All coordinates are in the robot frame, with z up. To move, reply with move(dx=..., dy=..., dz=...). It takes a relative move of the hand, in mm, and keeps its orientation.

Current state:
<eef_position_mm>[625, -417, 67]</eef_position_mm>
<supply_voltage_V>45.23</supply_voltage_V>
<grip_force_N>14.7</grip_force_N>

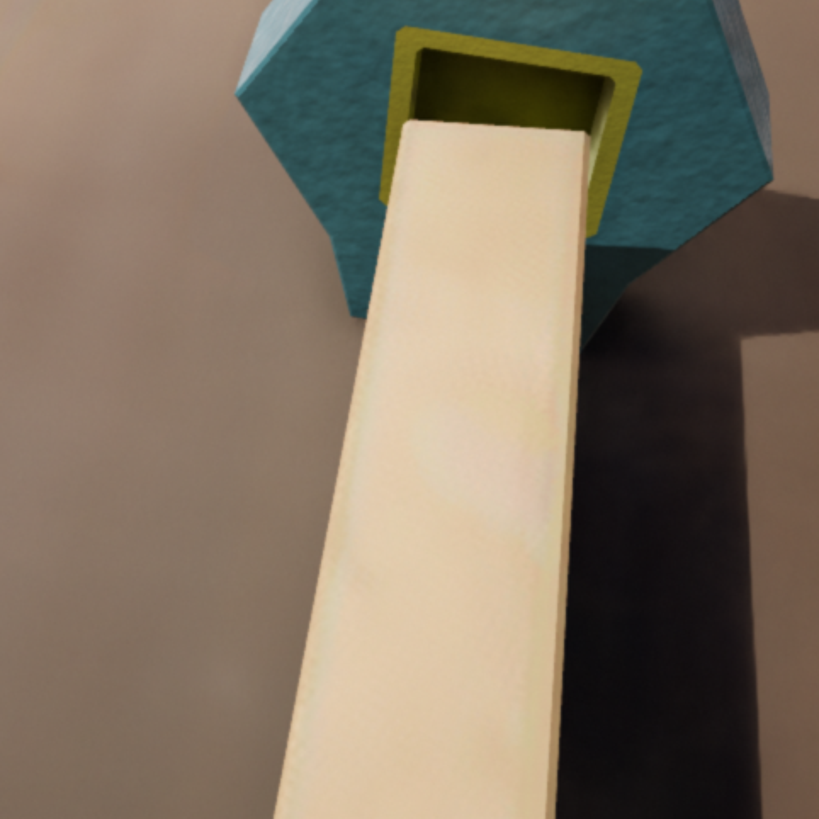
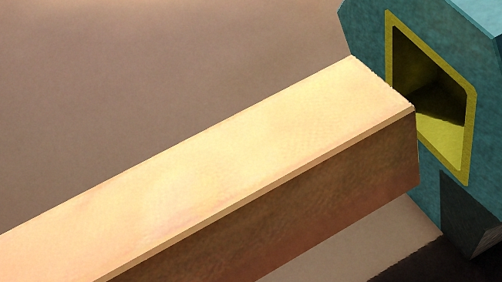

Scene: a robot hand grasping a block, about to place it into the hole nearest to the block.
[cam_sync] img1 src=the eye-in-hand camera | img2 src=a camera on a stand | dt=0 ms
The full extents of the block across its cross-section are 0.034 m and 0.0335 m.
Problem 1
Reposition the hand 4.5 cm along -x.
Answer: move(dx=-45, dy=0, dz=0)
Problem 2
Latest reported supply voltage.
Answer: 45.23 V
